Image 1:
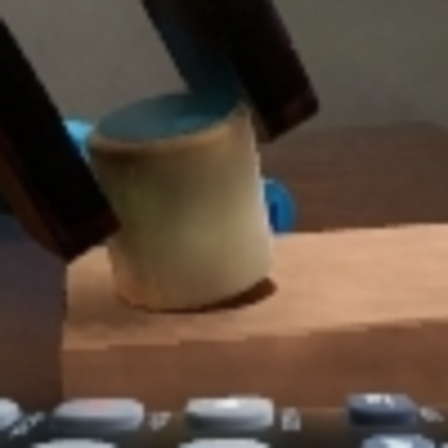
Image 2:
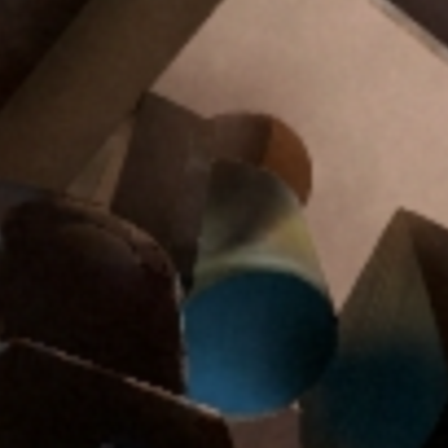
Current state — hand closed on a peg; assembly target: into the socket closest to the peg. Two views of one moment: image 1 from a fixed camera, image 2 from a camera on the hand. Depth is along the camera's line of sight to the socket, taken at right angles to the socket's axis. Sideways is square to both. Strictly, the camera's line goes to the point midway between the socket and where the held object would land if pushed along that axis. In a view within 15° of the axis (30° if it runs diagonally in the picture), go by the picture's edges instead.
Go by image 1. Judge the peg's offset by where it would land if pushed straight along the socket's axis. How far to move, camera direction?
3.3 mm away from the camera.

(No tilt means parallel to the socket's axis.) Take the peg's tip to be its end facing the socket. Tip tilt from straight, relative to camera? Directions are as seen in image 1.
9° away from the camera.

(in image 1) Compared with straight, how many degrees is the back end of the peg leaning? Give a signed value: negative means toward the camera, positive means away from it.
-9°

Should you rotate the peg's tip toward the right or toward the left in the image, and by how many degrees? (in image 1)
Toward the left, 8°

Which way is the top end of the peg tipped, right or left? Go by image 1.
It's tipped left.

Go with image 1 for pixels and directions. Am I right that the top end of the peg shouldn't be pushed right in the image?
No
